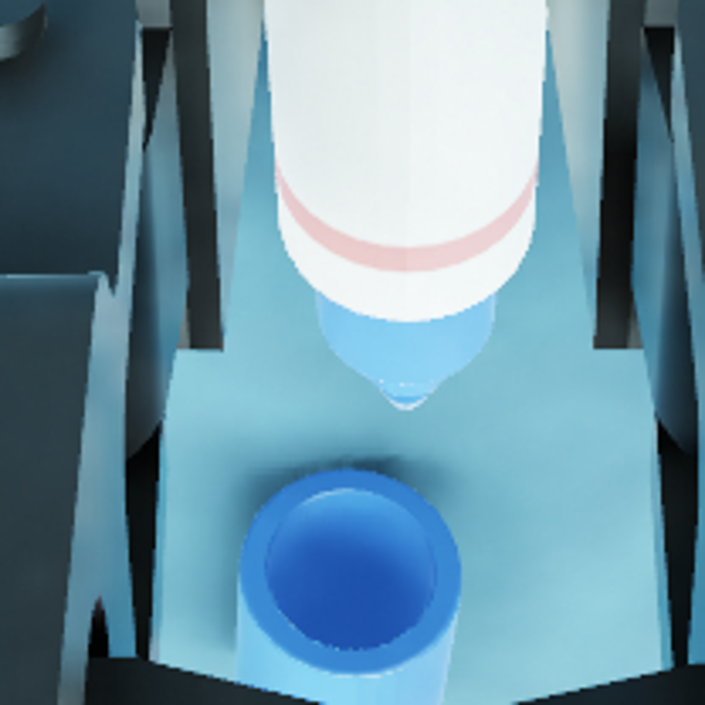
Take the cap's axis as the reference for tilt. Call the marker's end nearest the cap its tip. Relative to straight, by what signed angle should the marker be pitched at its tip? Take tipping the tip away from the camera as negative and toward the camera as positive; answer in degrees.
+4.5°
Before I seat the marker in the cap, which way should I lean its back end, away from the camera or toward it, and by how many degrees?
Away from the camera, by 4.5 degrees.
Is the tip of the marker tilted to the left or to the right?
The tip is tilted to the right.
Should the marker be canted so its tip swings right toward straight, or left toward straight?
Left
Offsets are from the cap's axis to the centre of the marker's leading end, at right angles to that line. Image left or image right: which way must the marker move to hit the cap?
Image left
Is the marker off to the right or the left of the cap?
It's off to the right.
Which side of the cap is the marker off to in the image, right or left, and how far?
Right, 3 mm
